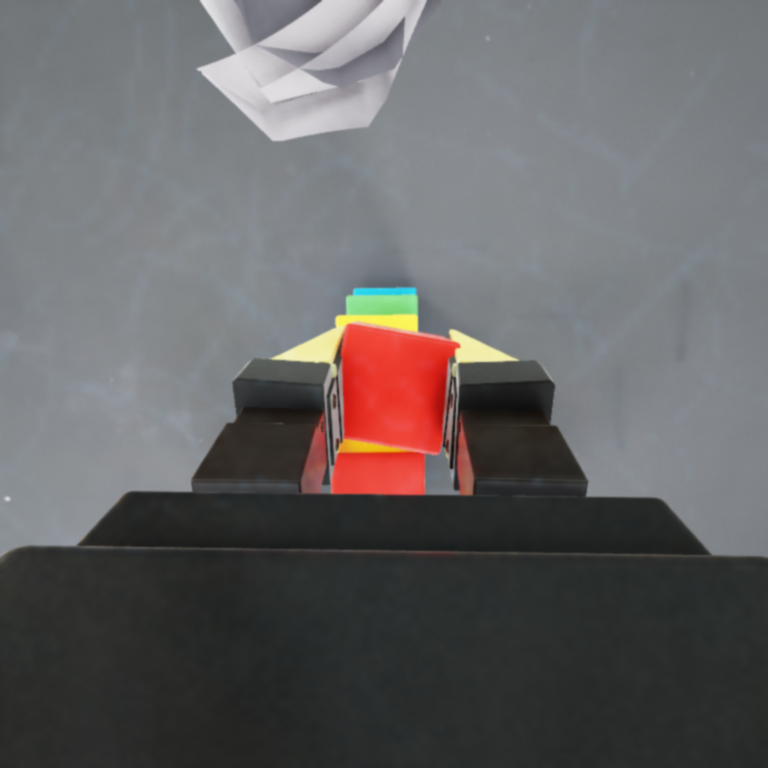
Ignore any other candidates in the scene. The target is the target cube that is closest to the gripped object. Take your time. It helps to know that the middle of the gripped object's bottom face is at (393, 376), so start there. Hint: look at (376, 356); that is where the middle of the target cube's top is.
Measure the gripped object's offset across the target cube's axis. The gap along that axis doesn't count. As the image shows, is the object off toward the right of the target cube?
Yes
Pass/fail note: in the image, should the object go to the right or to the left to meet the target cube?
To the left
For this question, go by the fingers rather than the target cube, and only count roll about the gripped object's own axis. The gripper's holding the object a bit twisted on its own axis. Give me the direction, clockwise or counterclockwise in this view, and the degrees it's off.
Clockwise, 10°
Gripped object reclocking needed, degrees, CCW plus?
+10°
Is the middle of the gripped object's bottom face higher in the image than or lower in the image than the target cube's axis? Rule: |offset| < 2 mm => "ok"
Lower
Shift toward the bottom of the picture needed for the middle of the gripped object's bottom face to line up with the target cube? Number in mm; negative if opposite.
-5
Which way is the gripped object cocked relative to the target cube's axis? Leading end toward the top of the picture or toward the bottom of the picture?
Up
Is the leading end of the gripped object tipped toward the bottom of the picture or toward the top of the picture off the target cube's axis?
Up
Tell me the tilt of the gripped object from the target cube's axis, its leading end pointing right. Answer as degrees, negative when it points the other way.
-1
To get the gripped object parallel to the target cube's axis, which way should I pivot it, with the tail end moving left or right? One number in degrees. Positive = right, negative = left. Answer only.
-1
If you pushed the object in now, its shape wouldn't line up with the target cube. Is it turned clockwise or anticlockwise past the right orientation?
It's turned clockwise past it.
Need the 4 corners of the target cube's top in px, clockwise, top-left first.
(334, 315), (418, 314), (418, 397), (336, 397)
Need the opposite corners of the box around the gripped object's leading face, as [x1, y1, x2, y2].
[338, 320, 450, 430]
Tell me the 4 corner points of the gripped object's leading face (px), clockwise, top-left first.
(354, 320), (450, 337), (431, 430), (338, 414)
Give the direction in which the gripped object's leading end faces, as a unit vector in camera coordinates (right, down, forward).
[0.02, -0.14, 0.99]
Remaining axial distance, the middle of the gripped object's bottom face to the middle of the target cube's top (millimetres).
Unclear when looking along the axis: roughly 20 to 40 mm. A look from the side would settle it.
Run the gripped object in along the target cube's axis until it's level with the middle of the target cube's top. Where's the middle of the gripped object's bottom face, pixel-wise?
(394, 369)
